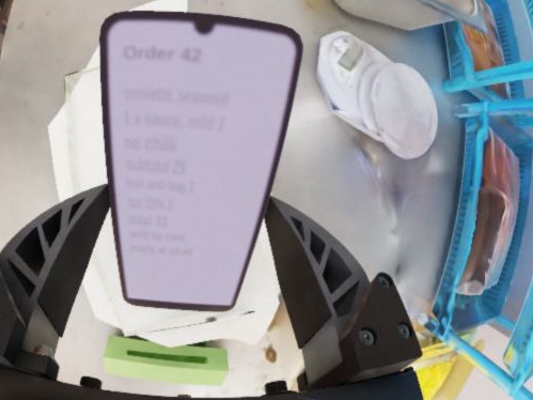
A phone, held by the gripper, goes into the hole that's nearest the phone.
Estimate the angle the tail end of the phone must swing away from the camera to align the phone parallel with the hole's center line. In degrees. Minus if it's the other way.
9
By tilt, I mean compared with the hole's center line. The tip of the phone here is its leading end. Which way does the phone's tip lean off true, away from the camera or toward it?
Away
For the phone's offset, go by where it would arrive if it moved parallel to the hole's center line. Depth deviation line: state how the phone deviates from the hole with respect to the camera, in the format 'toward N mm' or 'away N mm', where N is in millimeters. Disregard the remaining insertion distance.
toward 13 mm
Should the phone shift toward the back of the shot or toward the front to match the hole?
Toward the back
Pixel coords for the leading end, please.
[178, 307]
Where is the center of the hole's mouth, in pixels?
[167, 356]
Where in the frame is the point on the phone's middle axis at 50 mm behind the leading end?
[182, 257]
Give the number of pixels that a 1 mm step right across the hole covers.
1.1
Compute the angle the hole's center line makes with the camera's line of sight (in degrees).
32°
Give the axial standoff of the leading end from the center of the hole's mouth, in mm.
88 mm
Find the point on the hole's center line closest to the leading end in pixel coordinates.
[179, 293]
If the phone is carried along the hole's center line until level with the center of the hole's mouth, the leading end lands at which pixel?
[166, 369]
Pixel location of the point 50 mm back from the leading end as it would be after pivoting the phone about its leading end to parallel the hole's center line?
[189, 248]
